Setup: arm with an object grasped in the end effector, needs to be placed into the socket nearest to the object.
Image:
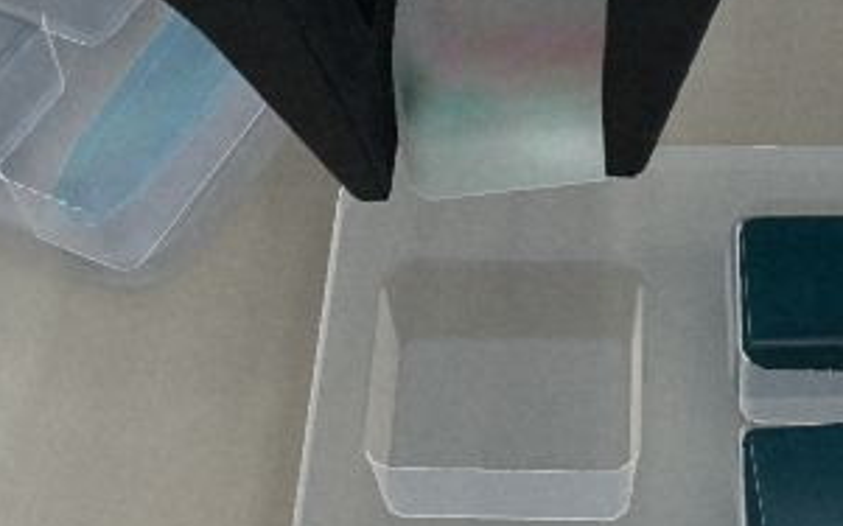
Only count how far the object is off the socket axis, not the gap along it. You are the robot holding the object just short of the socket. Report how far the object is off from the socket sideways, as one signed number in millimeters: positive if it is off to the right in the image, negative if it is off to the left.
+2.8 mm
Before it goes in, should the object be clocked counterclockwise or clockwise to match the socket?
clockwise
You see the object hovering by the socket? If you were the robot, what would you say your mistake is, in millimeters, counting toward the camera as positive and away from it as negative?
-4.1 mm
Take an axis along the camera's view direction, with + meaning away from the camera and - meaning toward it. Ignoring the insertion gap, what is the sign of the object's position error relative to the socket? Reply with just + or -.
+
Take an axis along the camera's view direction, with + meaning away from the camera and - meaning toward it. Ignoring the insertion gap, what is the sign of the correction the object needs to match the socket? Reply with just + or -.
-
